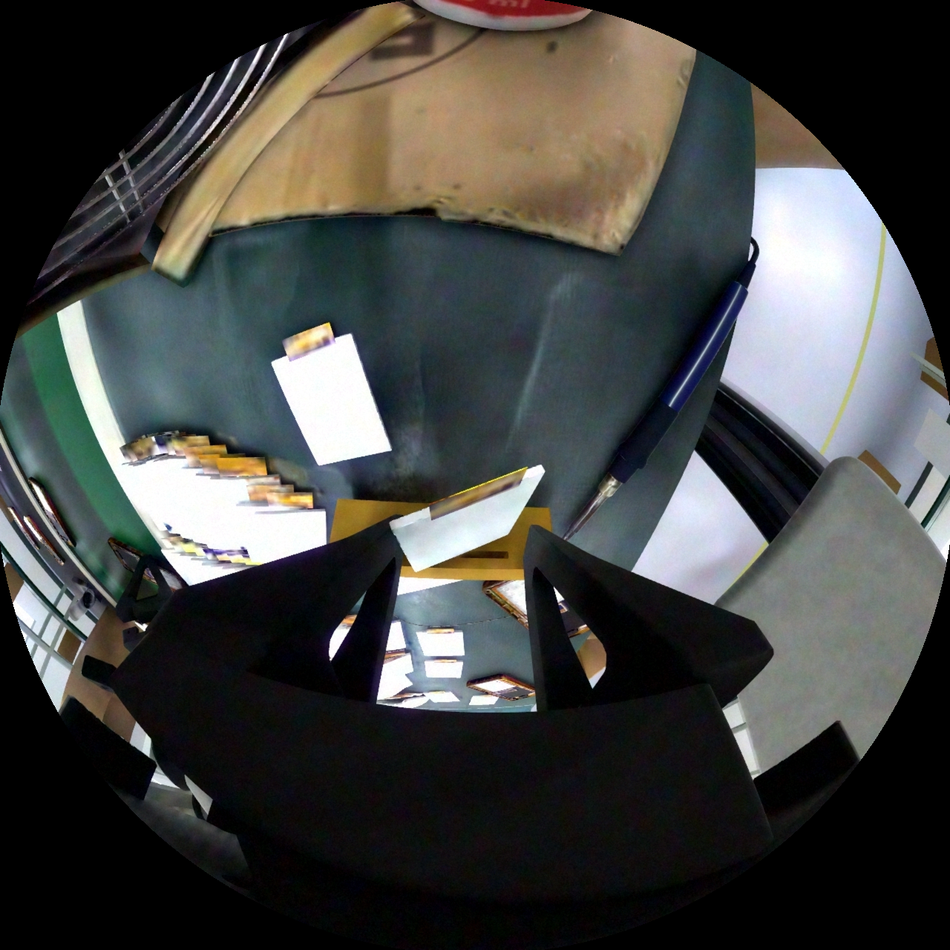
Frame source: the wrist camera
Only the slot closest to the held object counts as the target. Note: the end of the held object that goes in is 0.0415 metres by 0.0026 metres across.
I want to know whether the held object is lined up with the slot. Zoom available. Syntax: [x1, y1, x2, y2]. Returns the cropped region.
[340, 410, 550, 620]
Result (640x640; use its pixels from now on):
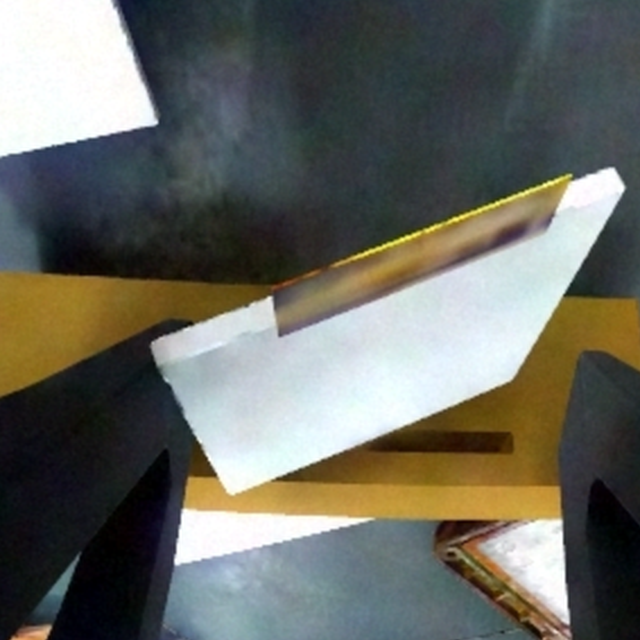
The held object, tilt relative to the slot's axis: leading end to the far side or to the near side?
far side
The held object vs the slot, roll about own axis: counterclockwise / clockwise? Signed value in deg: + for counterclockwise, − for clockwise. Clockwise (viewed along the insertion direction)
24
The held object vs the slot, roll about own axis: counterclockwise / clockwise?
counterclockwise
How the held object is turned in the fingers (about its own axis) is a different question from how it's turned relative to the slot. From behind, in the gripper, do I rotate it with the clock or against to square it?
with
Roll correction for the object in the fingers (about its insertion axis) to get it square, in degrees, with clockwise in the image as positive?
27°
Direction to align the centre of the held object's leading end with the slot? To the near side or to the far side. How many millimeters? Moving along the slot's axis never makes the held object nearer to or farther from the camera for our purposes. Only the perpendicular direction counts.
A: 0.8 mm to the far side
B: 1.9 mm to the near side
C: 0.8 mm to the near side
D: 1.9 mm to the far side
D
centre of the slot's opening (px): (367, 439)
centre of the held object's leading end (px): (371, 430)
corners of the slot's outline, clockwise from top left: (220, 422), (513, 431), (514, 453), (218, 444)
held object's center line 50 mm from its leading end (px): (402, 301)
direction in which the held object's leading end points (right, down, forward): [-0.09, 0.44, 0.89]
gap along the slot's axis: 9.6 mm
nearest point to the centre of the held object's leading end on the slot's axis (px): (371, 417)
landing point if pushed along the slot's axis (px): (366, 452)
